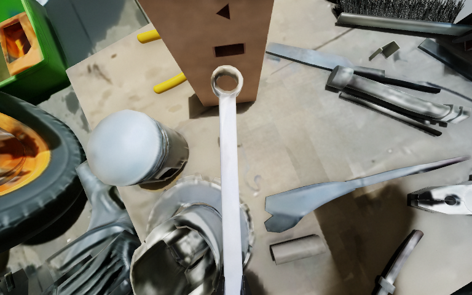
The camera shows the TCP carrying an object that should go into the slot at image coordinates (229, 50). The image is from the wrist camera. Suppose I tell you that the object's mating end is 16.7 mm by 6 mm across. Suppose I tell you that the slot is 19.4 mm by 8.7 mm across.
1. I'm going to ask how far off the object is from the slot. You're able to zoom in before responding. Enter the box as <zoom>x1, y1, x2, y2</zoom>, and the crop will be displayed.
<zoom>60, 0, 320, 260</zoom>
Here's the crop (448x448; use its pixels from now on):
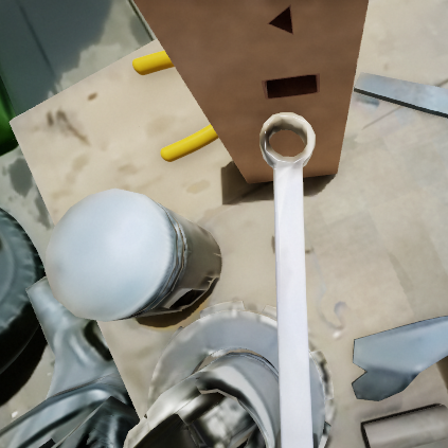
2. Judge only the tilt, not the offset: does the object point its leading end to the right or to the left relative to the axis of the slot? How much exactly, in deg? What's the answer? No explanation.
4° right
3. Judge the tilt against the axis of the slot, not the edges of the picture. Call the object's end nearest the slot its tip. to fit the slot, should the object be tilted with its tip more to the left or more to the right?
left
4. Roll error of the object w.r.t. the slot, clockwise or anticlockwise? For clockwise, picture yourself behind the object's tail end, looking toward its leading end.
Clockwise
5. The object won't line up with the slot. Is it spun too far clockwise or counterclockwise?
It's spun 11° too far clockwise.
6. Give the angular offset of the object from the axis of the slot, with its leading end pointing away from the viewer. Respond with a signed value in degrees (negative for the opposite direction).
-3
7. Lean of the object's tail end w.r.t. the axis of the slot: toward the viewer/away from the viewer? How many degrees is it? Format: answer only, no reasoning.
3° away
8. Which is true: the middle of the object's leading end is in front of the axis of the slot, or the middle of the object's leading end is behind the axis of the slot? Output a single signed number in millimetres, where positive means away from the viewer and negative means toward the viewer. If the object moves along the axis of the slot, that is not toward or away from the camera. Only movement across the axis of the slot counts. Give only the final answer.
-13.7
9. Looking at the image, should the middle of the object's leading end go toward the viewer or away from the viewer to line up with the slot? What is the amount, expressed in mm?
13.7 mm away
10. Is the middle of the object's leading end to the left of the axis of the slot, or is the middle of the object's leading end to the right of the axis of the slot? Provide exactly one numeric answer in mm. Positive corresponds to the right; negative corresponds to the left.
-2.6
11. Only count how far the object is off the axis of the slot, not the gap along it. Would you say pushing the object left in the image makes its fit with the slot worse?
Yes
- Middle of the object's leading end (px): [286, 117]
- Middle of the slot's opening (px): [291, 87]
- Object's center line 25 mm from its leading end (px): [289, 196]
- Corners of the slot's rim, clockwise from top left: [263, 80], [317, 74], [317, 92], [268, 98]
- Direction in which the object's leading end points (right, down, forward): [-0.03, -1.00, 0.09]
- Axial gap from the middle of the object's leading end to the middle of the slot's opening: 22.5 mm
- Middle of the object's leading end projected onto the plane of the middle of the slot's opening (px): [280, 54]
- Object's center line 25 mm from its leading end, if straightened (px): [294, 194]
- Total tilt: 5°
